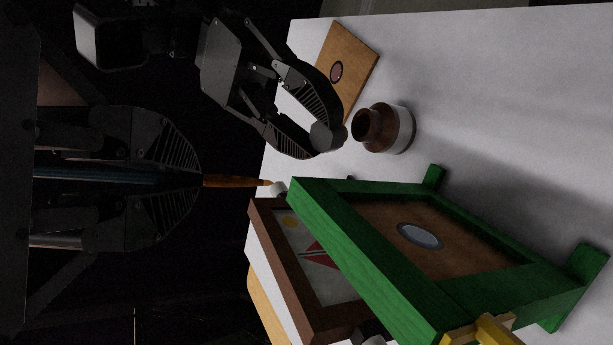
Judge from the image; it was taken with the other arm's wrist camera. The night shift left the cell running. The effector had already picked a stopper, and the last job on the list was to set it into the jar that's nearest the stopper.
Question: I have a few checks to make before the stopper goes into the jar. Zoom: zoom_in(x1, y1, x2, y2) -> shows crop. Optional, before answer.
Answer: zoom_in(300, 80, 400, 180)
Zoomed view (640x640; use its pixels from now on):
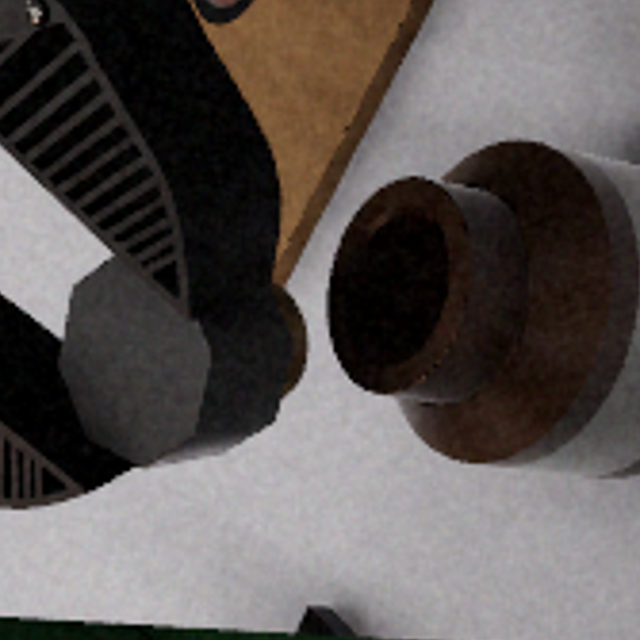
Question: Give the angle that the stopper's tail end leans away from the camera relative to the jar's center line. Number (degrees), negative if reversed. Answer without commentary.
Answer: -14
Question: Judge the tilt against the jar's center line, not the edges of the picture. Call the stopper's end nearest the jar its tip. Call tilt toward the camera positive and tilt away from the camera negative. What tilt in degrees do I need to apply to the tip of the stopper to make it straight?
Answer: +14°
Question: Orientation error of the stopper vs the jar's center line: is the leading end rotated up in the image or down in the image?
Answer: up
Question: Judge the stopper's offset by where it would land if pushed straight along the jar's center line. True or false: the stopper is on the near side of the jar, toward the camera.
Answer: False
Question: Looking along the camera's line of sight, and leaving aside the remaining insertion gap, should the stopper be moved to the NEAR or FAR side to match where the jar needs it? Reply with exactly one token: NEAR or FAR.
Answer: NEAR
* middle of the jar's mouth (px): (394, 285)
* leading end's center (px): (262, 341)
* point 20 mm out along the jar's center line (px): (292, 268)
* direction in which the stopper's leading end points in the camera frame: [0.73, -0.17, 0.66]
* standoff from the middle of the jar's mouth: 17 mm
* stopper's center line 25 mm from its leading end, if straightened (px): (128, 321)
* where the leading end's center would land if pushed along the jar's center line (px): (348, 354)
